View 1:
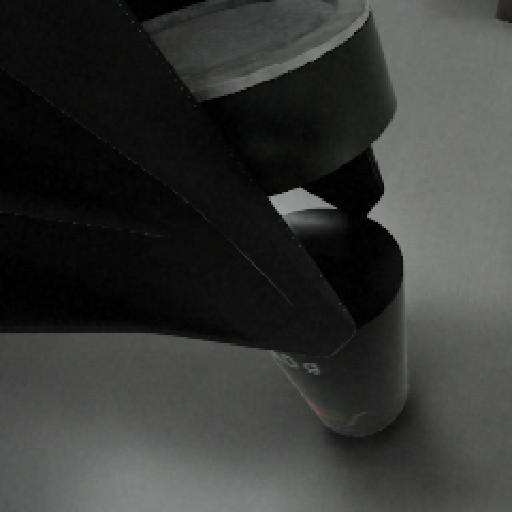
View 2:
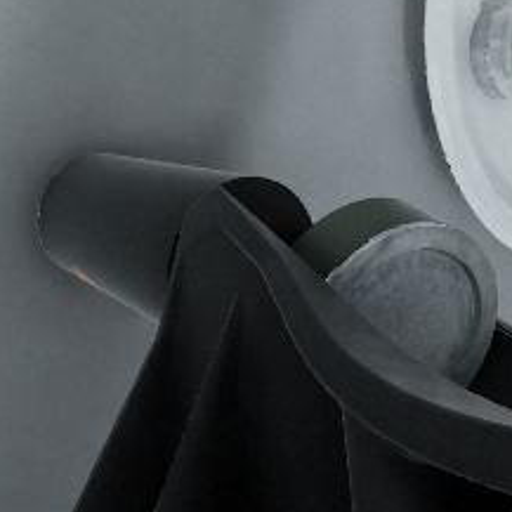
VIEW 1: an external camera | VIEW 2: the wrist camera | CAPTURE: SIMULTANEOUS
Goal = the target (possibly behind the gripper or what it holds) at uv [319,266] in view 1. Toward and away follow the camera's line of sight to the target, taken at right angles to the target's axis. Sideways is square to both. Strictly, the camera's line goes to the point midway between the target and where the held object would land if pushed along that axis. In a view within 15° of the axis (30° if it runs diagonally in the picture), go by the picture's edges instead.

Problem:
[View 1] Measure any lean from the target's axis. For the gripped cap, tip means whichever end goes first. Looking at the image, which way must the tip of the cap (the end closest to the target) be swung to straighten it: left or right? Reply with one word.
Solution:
left

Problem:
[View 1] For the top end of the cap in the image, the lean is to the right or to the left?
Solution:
left

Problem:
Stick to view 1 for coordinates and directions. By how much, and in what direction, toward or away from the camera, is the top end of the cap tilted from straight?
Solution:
11° away from the camera
